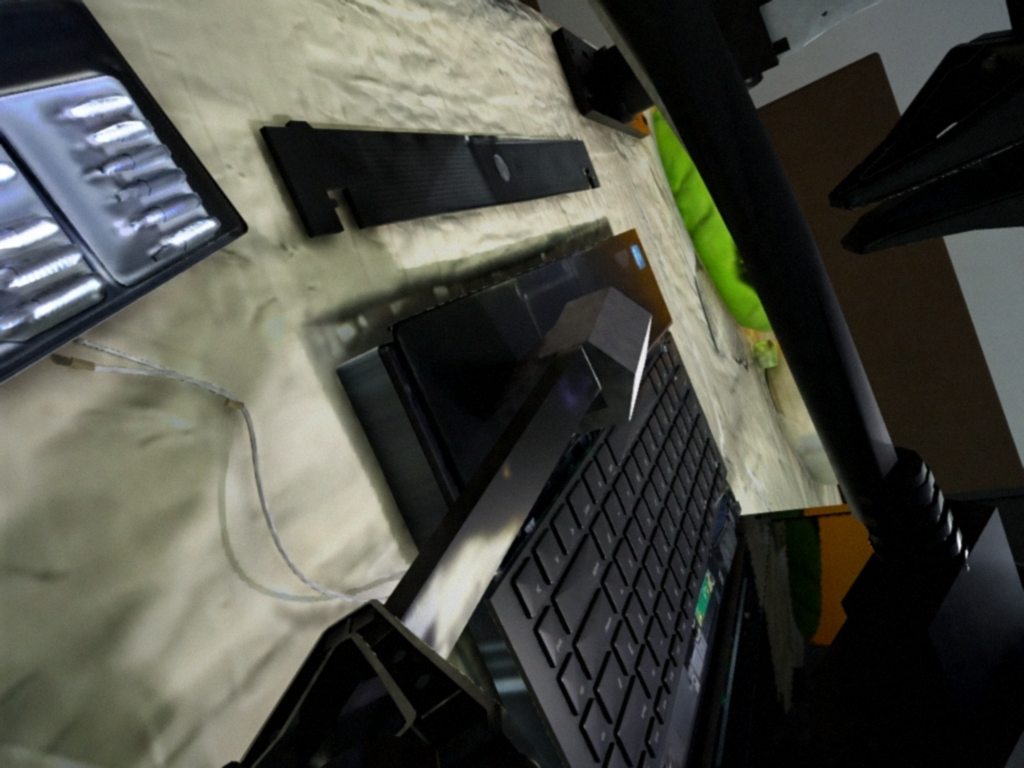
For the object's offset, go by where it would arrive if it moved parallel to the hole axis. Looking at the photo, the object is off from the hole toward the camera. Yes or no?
Yes

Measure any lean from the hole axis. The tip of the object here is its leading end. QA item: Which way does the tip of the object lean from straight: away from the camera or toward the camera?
The tip leans 9.0° toward the camera.

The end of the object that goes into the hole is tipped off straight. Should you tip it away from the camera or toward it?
away

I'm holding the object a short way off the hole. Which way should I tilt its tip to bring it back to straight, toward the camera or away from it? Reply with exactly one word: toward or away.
away

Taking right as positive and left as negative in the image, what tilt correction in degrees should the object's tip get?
-6.8°

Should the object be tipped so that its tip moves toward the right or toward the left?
Its tip should move toward the left.
